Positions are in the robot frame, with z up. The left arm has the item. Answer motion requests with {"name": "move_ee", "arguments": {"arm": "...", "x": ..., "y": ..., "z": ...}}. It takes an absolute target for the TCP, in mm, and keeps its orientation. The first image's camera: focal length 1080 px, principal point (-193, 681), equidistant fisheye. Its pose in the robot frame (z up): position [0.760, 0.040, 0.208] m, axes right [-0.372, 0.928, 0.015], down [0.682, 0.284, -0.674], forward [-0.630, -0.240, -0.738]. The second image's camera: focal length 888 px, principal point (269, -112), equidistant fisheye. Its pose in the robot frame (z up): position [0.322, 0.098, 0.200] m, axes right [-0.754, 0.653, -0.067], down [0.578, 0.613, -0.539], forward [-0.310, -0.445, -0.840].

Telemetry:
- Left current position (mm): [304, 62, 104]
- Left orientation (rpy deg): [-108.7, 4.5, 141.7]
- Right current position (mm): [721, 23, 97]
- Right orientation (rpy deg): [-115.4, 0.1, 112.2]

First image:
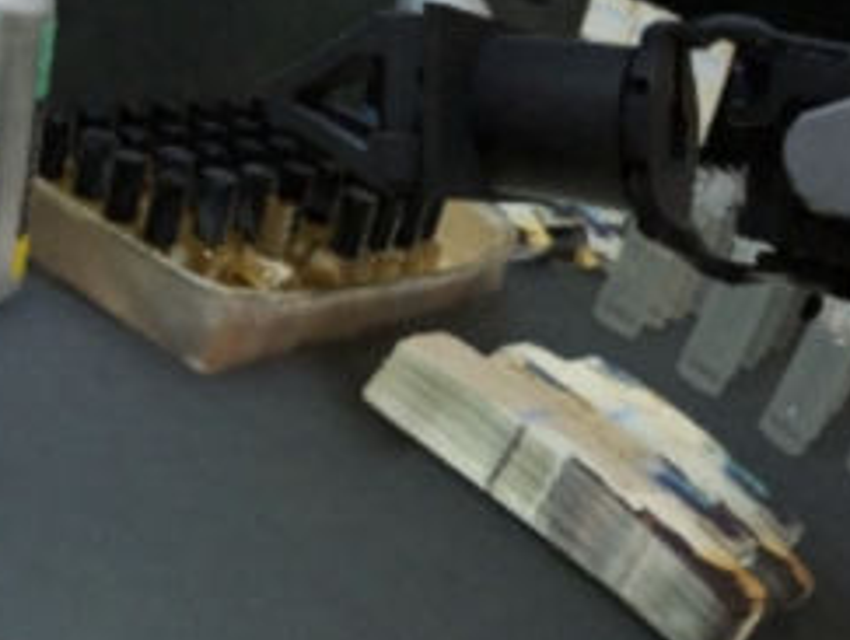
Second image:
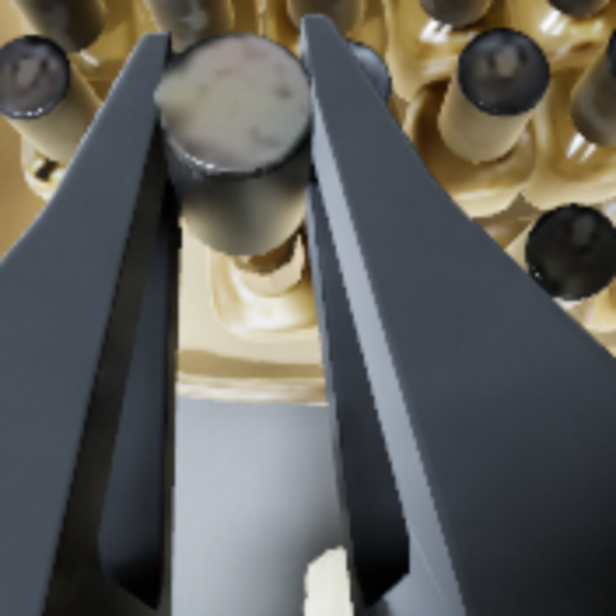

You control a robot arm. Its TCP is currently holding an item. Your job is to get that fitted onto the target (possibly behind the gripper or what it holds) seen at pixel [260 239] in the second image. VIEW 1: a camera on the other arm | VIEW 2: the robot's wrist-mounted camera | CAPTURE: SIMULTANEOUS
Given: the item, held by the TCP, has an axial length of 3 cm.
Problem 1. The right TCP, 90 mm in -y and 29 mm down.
{"name": "move_ee", "arguments": {"arm": "right", "x": 721, "y": -67, "z": 68}}
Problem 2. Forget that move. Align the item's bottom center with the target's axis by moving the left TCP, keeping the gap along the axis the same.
{"name": "move_ee", "arguments": {"arm": "left", "x": 304, "y": 62, "z": 104}}
